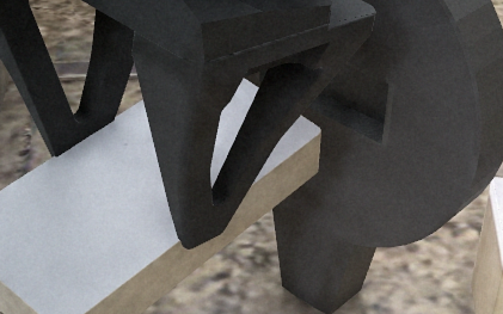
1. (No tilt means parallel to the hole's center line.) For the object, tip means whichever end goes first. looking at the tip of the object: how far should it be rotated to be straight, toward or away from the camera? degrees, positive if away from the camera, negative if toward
+7°
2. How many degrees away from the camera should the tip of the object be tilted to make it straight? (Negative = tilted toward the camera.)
7°
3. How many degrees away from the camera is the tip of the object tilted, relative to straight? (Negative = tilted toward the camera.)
-7°
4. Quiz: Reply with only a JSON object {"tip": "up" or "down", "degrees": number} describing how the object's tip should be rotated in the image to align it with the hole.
{"tip": "down", "degrees": 5}
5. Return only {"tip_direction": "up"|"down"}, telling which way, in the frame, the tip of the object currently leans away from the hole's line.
{"tip_direction": "up"}
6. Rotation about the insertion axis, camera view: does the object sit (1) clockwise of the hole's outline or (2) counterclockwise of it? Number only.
1
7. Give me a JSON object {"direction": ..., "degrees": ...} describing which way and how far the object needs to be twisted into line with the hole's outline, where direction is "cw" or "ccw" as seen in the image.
{"direction": "ccw", "degrees": 7}
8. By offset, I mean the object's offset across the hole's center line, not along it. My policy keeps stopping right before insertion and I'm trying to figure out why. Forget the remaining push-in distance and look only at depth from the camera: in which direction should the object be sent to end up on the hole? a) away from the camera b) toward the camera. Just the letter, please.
b
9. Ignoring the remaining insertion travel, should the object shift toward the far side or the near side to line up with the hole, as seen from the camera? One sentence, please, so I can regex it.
It should shift toward the near side.
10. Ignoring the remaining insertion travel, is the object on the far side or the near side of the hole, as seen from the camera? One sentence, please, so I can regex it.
It is on the far side.
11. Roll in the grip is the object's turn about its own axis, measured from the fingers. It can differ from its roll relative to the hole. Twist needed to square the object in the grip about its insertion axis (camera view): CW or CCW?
CCW
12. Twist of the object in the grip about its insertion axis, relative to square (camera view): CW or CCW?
CW
